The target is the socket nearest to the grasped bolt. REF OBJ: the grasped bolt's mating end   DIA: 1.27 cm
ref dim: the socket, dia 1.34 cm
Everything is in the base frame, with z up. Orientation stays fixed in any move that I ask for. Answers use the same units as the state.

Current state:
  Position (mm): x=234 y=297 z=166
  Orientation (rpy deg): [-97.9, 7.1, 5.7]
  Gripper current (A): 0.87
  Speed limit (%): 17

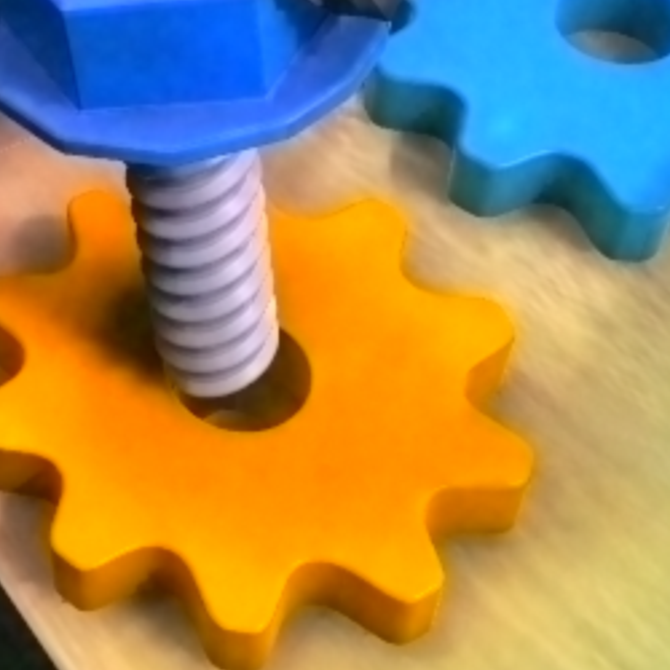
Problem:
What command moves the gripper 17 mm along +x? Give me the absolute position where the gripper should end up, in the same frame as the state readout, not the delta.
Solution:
x=251 y=297 z=166
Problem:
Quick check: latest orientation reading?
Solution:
[-97.9, 7.1, 5.7]
